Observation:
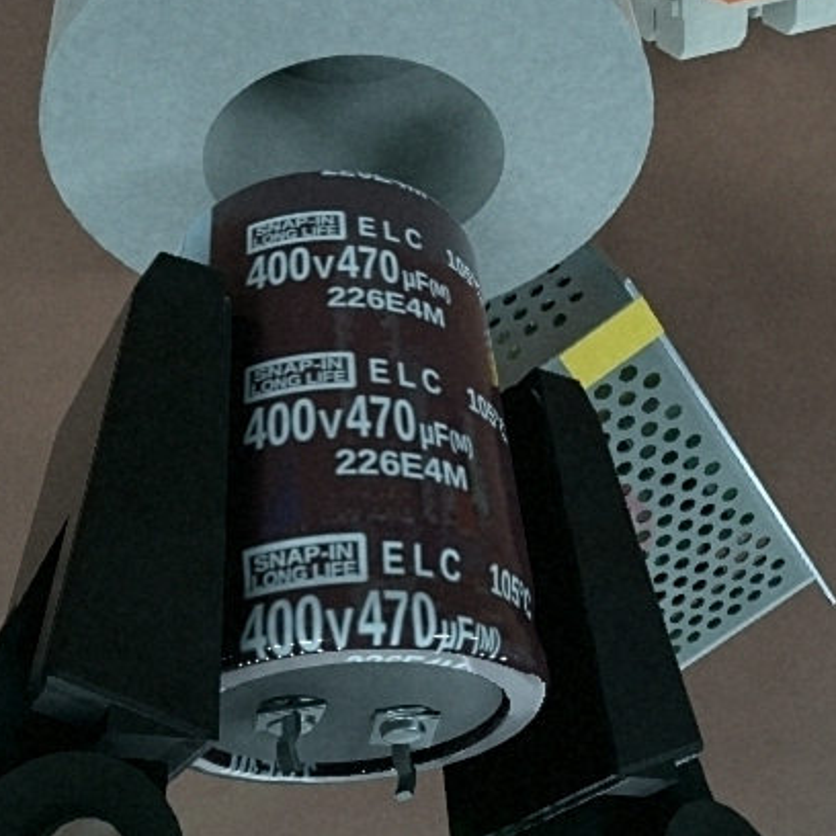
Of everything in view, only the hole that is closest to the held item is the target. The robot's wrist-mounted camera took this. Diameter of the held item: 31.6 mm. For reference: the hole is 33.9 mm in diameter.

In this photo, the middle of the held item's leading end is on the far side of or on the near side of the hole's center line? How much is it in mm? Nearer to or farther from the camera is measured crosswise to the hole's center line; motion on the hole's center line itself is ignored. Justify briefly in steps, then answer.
Leading end at (326, 279), hole at (355, 169)
Gap along the axis ≈ 15.1 mm
Pushed straight in, it lands at (322, 169)
Its miss has a component of 1.4 px to the near side
Scale that way ≈ 5.94 px/mm
Offset = 1.4 / 5.94 = 0.2 mm
So: Near side, 0.2 mm
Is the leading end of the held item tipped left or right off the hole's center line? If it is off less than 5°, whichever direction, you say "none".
none
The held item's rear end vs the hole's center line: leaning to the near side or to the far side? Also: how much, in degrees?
Near side, 8°
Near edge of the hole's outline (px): (352, 54)
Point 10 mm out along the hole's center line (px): (360, 239)
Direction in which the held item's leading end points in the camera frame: [-0.10, -0.78, 0.62]
